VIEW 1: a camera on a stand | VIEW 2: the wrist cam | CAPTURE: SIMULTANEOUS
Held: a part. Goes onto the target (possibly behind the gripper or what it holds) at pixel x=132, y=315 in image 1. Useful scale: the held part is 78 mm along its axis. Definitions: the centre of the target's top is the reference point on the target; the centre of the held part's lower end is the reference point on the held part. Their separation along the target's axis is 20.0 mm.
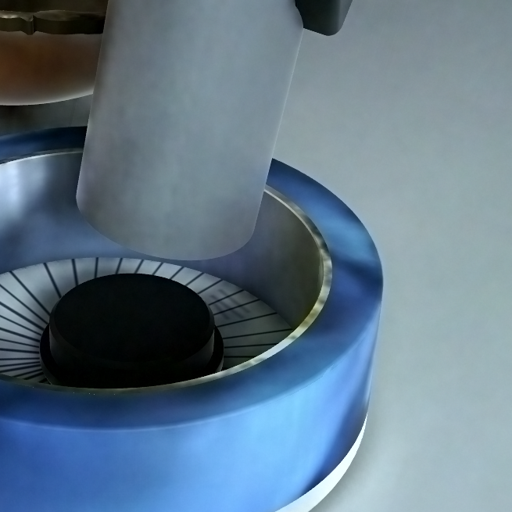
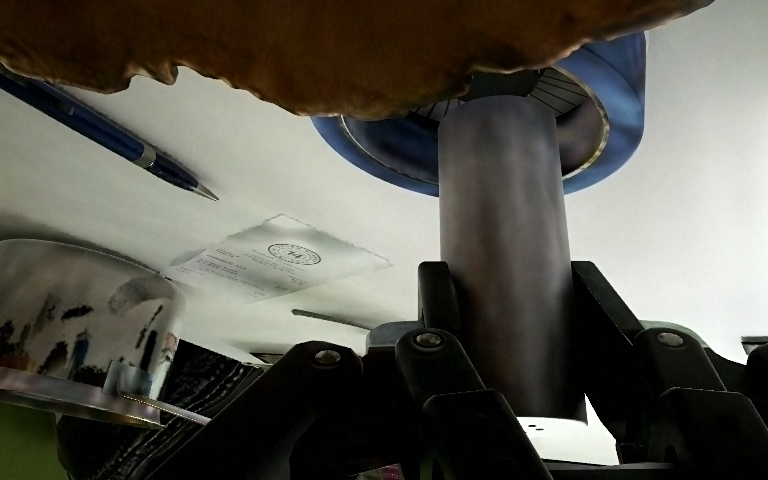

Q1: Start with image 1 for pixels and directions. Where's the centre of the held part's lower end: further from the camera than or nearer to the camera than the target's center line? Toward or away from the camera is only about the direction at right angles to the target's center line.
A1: Further
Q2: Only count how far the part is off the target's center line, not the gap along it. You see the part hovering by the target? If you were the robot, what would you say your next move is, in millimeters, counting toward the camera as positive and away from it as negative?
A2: +4 mm
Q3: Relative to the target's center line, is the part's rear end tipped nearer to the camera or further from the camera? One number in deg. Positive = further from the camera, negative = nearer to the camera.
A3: -0.7
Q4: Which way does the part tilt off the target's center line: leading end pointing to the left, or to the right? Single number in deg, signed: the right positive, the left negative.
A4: -8.8
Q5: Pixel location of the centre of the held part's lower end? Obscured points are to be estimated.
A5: [166, 208]
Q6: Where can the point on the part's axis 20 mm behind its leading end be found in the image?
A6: [187, 106]
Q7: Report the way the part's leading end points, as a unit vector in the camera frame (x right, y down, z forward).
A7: [-0.19, 0.78, 0.60]
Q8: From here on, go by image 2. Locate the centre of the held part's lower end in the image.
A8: [496, 130]
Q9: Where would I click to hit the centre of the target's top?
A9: [486, 79]
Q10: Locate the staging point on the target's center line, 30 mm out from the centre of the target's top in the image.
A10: [474, 170]
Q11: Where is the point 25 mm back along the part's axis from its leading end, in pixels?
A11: [501, 213]
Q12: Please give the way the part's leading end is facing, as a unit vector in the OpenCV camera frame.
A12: [0.01, -0.91, 0.41]
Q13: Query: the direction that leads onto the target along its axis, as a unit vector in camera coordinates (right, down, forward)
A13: [0.16, -0.92, 0.37]
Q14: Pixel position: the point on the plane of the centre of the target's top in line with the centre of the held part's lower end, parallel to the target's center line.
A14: [503, 69]
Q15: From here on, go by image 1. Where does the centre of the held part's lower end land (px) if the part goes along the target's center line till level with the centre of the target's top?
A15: [163, 303]
